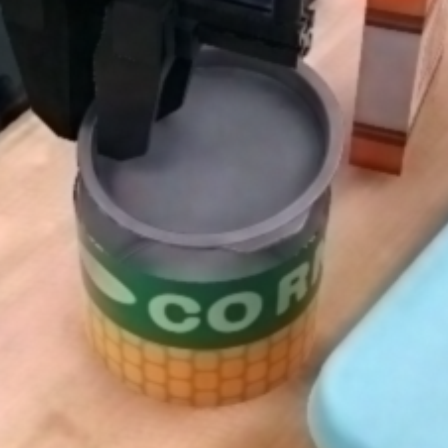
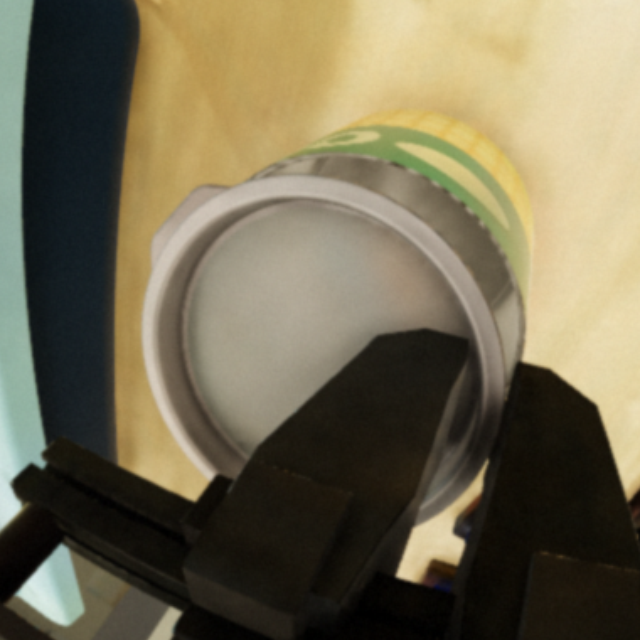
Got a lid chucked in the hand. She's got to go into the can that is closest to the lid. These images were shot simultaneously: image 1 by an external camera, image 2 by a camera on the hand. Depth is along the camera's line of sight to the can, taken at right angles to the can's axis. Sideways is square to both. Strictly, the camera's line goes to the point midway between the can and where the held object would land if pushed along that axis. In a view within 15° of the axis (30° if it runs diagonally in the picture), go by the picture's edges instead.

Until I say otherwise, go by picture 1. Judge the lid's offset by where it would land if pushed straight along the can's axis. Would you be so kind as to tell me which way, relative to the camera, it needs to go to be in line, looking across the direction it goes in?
Toward the camera

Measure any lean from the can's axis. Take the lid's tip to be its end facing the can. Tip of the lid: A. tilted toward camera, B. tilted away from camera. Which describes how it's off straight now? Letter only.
B

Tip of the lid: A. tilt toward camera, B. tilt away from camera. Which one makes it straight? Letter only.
A

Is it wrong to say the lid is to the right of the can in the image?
No

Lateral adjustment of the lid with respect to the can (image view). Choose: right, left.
Left

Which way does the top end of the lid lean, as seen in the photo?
Left
